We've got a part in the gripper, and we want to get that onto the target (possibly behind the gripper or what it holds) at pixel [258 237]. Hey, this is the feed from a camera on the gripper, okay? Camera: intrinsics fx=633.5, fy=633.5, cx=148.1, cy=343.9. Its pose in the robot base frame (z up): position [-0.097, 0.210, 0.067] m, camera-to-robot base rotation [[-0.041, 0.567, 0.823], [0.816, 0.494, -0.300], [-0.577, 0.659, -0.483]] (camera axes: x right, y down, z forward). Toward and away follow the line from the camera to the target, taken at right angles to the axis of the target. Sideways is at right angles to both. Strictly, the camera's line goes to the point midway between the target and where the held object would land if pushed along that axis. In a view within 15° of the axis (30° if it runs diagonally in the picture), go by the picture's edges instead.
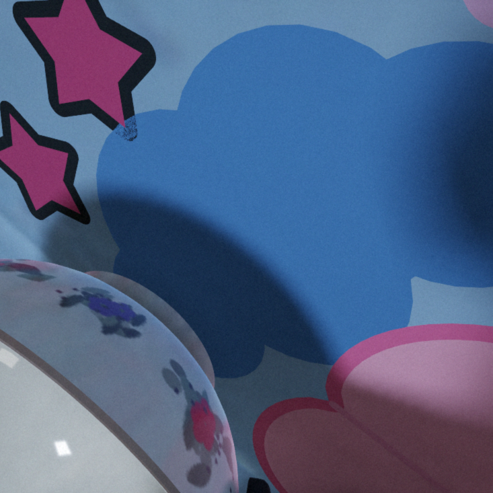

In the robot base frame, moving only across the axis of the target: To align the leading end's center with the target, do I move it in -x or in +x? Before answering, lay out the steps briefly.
Move right ≈ 4.6 mm, along [0.34, 0.94, 0.00]
Move away from the camera ≈ -23.9 mm, along [0.94, -0.34, 0.00]
x: 4.6 × 0.34 + -23.9 × 0.94 = -20.9 mm
So: -x
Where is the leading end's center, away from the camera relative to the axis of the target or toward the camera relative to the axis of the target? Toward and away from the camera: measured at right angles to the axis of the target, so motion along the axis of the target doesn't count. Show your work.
Leading end at (137, 343), target at (258, 237)
Gap along the axis ≈ 24.6 mm
Pushed straight on, it lands at (197, 276)
Its miss has a component of 68.3 px away from the camera
Scale that way ≈ 2.86 px/mm
Offset = 68.3 / 2.86 = 23.9 mm
So: Away
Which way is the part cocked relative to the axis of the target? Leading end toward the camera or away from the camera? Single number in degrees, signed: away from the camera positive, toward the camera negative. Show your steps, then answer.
Leading end at (137, 343)
30 mm back along its center line: (50, 441)
If it were straight, that would be at (49, 442)
The difference has a component of 0.6 px toward the camera
At about 1.47 px/mm, that's 0.6 / 1.47 = 0.4 mm
Its rear end leans asin(0.4 / 30) = 1° that way, so its leading end points away from the camera
So: 1
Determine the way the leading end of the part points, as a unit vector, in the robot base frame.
[0.01, 0.00, -1.00]
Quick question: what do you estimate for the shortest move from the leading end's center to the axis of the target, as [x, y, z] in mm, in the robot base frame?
[-20.9, 12.5, 0.0]
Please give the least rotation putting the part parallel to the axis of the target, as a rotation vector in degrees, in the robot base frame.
[0, 1, 0]
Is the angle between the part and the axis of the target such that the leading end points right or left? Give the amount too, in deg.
0 degrees
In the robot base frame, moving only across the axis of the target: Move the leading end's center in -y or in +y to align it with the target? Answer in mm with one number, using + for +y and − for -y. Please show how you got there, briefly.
Move right ≈ 4.6 mm, along [0.34, 0.94, 0.00]
Move away from the camera ≈ -23.9 mm, along [0.94, -0.34, 0.00]
y: 4.6 × 0.94 + -23.9 × -0.34 = 12.4 mm
So: 12.4
